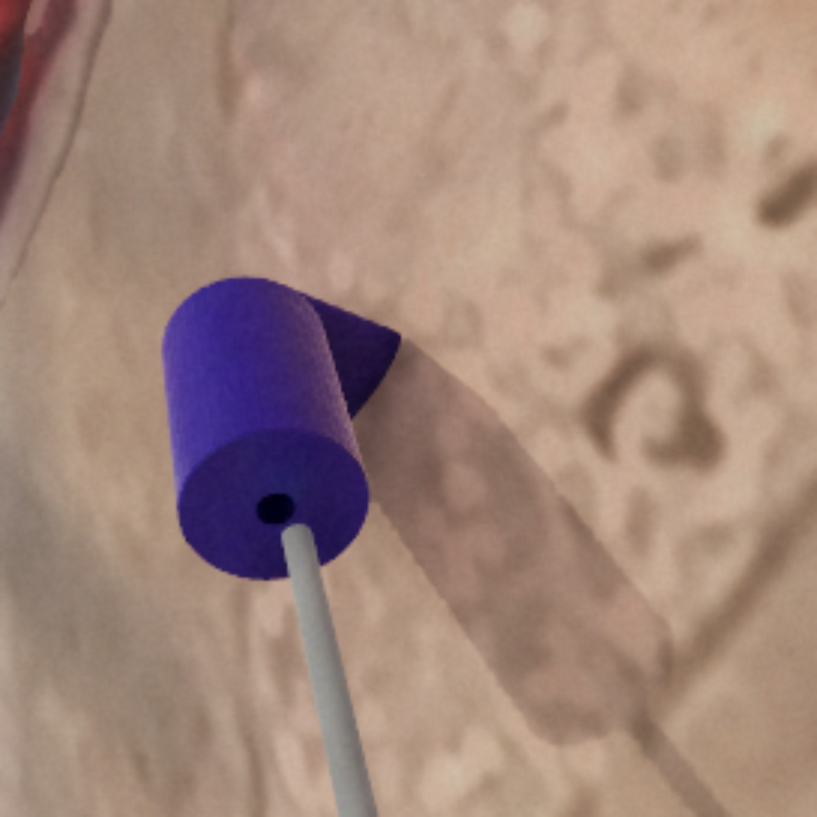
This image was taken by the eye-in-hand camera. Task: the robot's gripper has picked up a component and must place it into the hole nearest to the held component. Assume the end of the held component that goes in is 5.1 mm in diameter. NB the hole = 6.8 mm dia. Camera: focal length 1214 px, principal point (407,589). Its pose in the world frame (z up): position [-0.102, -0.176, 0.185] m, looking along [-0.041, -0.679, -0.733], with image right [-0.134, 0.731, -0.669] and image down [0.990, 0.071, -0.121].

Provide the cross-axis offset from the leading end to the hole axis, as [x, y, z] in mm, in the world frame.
[0.8, -1.7, 1.9]
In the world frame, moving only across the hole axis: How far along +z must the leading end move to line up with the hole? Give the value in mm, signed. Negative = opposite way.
1.9
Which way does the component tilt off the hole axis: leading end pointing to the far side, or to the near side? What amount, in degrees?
3 degrees to the far side
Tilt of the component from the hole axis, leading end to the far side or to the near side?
Far side
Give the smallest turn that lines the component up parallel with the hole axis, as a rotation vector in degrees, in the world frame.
[-1, 2, -2]
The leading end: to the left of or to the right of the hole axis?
Right
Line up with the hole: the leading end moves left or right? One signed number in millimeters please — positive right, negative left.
-2.7
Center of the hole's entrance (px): (275,509)
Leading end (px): (297,536)
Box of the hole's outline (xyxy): [255, 493, 295, 525]
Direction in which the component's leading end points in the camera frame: [-0.20, -0.63, 0.75]
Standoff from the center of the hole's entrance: 8.1 mm
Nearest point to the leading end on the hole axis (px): (281,539)
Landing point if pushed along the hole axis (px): (291,506)
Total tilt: 3 degrees
